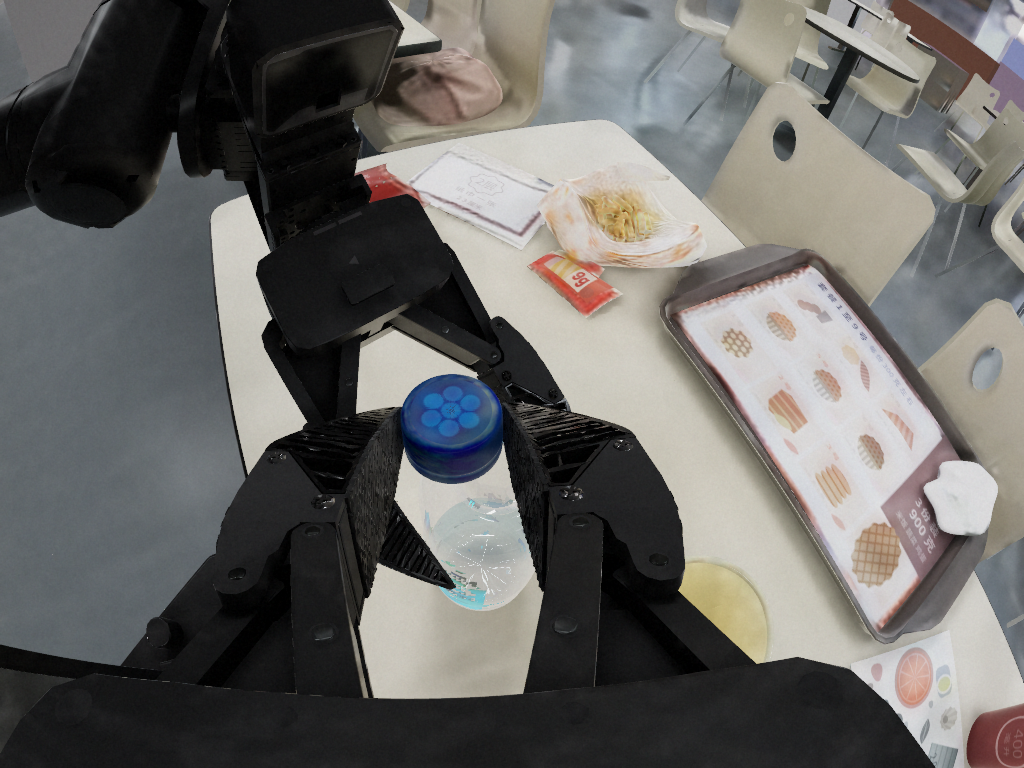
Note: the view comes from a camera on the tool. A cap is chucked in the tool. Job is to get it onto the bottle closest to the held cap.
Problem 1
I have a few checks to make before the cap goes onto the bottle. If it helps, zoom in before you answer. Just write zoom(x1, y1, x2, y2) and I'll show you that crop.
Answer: zoom(380, 350, 620, 590)
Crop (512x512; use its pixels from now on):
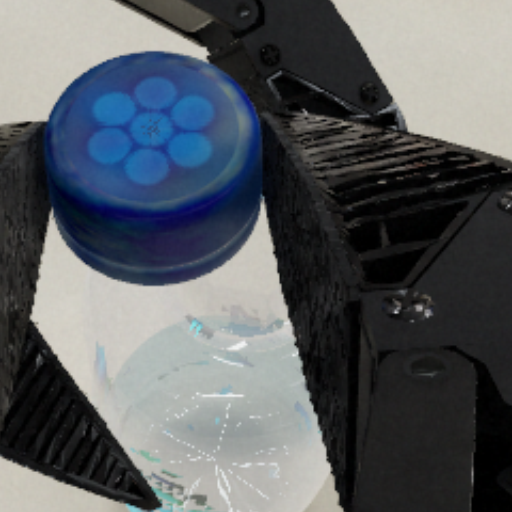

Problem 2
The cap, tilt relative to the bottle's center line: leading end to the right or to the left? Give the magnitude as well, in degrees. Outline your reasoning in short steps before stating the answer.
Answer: Leading end at (156, 196)
10 mm back along its center line: (153, 156)
If it were straight, that would be at (155, 166)
The difference has a component of 2.3 px to the left
At about 7.08 px/mm, that's 2.3 / 7.08 = 0.3 mm
Its top leans asin(0.3 / 10) = 2° that way, so its leading end points to the right
Final answer: 2° right

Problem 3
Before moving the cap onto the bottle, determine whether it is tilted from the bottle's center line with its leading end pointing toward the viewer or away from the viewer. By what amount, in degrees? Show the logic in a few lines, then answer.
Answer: If it were straight, the cap would be seen about 25° from end-on
It's seen about 34° from end-on
Its top leans 34 - 25 = 9° away from the viewer, so its leading end points toward the viewer
Final answer: 9° toward

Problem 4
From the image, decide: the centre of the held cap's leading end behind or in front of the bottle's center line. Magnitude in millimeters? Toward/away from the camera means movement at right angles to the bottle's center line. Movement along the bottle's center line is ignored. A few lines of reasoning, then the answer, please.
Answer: Leading end at (156, 196), bottle at (250, 226)
Gap along the axis ≈ 10.9 mm
Pushed straight on, it lands at (158, 225)
Its miss has a component of 3.2 px toward the viewer
Scale that way ≈ 5.8 px/mm
Offset = 3.2 / 5.8 = 0.6 mm
Final answer: 0.6 mm in front

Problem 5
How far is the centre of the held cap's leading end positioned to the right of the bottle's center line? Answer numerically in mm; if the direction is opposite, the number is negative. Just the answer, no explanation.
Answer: -14.5

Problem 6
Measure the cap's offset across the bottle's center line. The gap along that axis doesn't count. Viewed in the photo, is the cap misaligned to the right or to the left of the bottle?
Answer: Left

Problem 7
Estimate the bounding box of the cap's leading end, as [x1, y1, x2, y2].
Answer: [52, 113, 261, 288]

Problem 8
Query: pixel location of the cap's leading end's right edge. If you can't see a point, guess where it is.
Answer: (261, 199)

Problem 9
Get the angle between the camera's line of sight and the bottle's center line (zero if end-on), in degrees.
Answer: 24

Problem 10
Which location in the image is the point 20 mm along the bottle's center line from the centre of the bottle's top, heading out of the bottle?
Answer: (257, 170)

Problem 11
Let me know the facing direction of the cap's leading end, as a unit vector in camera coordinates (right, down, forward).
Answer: [-0.05, 0.65, 0.76]
